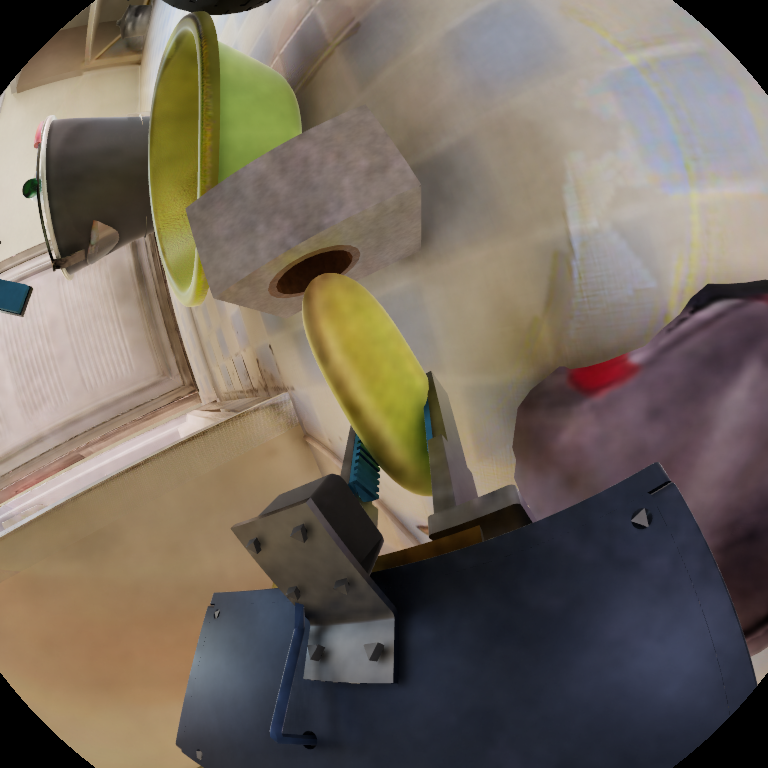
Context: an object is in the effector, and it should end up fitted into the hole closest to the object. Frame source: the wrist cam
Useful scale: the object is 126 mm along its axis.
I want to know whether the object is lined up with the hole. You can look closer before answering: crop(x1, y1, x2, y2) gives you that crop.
crop(220, 230, 540, 550)
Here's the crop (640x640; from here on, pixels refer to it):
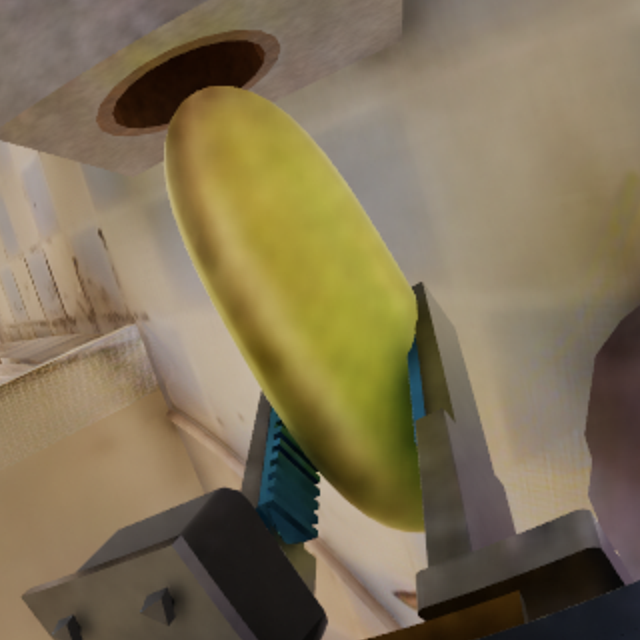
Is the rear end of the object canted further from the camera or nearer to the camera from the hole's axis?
Nearer
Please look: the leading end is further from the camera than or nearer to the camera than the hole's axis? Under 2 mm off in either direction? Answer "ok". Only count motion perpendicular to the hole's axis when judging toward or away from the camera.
ok
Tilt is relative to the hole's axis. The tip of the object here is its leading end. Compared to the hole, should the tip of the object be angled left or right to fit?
Right.
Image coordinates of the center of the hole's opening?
(189, 87)
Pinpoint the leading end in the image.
(198, 97)
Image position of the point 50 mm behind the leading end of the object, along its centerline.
(290, 259)
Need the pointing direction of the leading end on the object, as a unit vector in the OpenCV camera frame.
[-0.49, -0.87, 0.06]
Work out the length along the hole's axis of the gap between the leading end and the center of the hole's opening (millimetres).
3.5 mm
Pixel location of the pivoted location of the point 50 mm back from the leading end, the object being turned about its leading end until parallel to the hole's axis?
(279, 267)
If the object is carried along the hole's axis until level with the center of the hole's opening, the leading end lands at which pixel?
(193, 86)
